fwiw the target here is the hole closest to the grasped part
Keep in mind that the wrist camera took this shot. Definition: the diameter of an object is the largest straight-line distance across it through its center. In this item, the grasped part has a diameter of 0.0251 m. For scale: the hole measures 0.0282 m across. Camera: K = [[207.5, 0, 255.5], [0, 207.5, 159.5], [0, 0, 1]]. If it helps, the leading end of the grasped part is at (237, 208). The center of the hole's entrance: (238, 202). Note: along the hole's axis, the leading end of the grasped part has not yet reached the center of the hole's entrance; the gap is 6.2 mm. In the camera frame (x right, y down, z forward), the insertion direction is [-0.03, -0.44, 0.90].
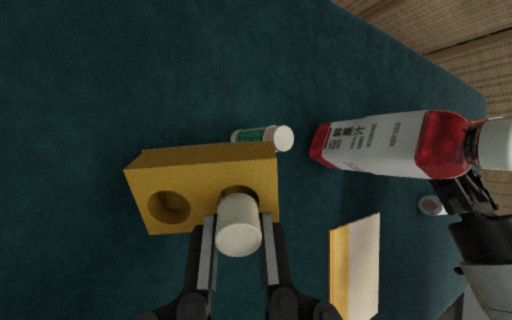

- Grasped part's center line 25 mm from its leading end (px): (238, 240)
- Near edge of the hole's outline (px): (239, 184)
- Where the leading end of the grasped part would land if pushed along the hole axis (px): (238, 202)
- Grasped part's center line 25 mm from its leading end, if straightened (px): (235, 239)
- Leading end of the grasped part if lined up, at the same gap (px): (237, 208)
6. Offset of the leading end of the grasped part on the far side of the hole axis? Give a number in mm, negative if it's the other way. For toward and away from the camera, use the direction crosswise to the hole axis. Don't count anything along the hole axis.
-0.1
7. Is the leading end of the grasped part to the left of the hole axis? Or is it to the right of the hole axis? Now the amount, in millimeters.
0.0 mm
